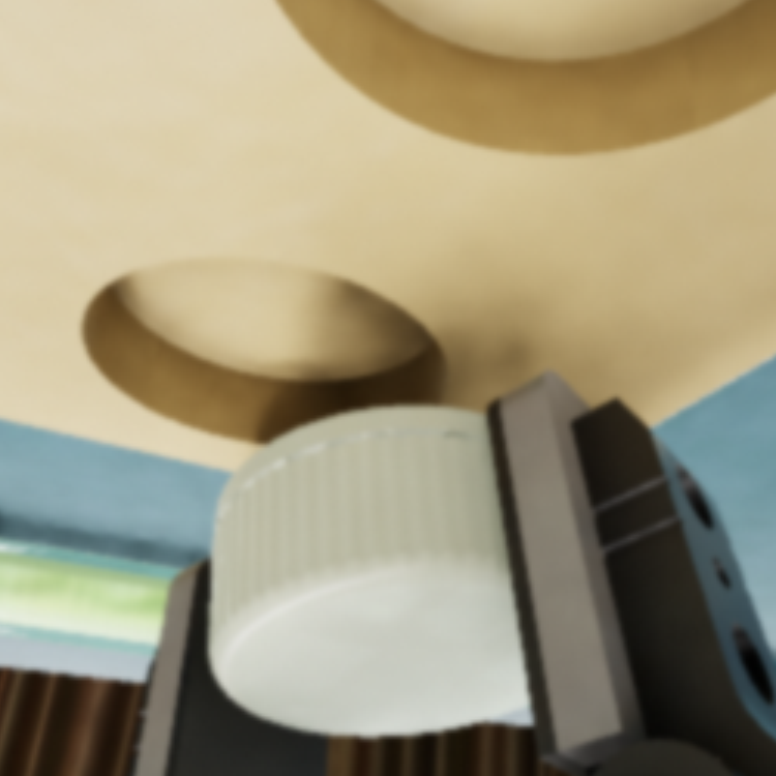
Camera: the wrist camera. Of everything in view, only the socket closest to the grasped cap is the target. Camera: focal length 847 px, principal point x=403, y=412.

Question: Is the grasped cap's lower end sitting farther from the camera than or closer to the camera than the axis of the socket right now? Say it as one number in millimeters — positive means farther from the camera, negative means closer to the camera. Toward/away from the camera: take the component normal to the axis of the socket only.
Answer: 3.3

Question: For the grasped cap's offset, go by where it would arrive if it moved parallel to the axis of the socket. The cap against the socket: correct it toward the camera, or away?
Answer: toward the camera

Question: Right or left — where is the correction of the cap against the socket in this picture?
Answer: Left

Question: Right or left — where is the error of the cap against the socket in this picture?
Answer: Right

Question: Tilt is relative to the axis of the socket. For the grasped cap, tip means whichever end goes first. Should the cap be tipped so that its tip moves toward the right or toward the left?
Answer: Its tip should move toward the right.

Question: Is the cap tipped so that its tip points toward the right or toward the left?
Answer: Its tip points toward the left.

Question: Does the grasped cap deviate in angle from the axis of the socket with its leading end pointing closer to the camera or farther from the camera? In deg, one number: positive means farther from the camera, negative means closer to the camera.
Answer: 14
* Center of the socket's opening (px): x=268, y=370
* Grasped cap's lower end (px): x=394, y=518
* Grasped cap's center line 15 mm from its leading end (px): x=405, y=637
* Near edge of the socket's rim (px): x=265, y=259
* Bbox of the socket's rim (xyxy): [81, 256, 448, 447]
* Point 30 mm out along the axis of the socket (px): x=229, y=615
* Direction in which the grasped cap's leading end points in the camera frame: [-0.09, -0.76, 0.65]
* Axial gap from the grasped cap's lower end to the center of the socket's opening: 16.2 mm
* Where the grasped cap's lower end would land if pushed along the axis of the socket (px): x=403, y=398
